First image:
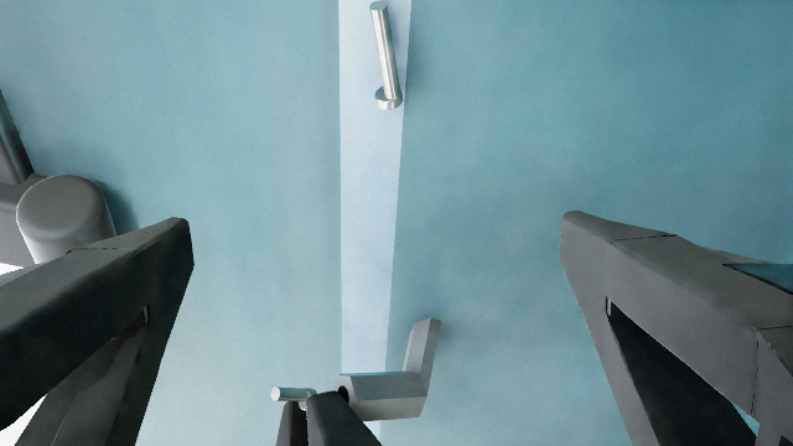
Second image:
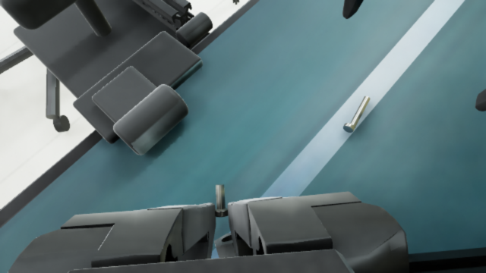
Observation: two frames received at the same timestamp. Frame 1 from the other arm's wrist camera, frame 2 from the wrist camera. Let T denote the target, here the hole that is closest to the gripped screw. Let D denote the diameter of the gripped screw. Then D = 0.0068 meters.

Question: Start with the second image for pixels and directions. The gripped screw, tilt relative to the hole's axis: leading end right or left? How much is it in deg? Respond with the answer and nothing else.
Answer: 14 deg left
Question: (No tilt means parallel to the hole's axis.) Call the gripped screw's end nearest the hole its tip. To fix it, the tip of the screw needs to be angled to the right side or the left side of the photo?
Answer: It needs to be angled to the right side.
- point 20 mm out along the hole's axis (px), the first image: [285, 401]
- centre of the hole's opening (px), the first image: [342, 398]
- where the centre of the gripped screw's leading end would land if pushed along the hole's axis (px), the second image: [228, 238]
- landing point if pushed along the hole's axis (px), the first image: [342, 397]
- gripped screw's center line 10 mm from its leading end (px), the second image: [220, 193]
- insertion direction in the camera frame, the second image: [0.30, 0.95, 0.02]
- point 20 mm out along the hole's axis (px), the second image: [216, 196]
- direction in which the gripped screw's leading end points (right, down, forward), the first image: [0.67, 0.17, 0.73]
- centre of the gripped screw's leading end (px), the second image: [221, 215]
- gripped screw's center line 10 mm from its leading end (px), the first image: [286, 398]
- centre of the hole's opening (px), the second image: [229, 238]
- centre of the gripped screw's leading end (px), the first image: [311, 399]
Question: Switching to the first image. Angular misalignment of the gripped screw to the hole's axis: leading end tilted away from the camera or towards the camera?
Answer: away
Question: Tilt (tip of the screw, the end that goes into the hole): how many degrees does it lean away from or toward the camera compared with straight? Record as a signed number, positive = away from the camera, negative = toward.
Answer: 14°
